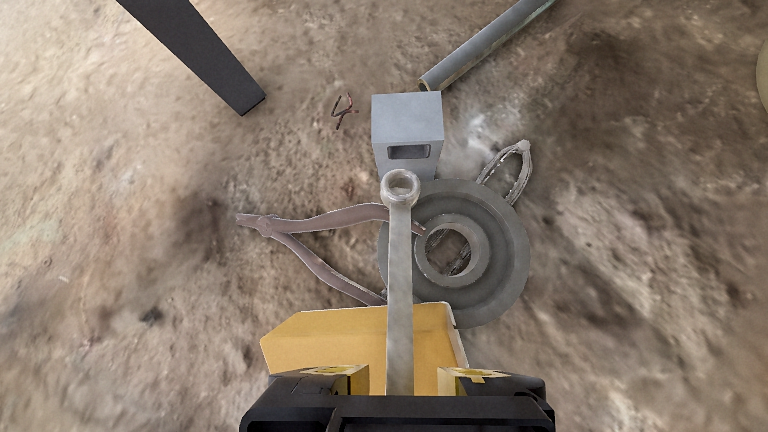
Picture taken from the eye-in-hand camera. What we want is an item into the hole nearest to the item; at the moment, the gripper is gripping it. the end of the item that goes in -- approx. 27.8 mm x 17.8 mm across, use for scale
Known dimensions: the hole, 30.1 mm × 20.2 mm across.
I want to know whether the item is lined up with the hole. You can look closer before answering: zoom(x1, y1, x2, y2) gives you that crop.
zoom(310, 120, 540, 350)
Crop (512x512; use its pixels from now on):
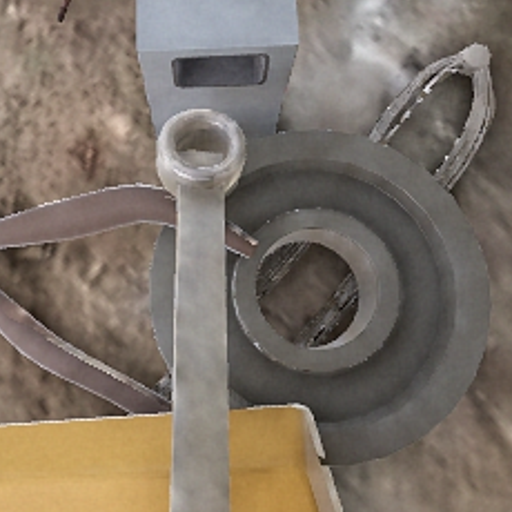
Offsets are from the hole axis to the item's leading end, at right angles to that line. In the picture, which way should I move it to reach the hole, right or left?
right
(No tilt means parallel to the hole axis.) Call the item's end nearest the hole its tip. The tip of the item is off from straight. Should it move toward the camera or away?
toward
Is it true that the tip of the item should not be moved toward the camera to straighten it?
No
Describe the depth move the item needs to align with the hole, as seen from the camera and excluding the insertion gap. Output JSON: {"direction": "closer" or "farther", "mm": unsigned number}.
{"direction": "farther", "mm": 4.8}
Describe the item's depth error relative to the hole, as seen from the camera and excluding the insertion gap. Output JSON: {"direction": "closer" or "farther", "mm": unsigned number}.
{"direction": "closer", "mm": 4.8}
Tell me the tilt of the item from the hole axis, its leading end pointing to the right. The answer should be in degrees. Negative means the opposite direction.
0.0
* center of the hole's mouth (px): [220, 71]
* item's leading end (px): [199, 121]
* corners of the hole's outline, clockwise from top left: [175, 59], [266, 54], [261, 83], [178, 87]
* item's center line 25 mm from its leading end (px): [200, 186]
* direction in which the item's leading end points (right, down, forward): [0.01, -0.88, 0.47]
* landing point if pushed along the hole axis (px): [198, 66]
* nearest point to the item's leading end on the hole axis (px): [222, 126]
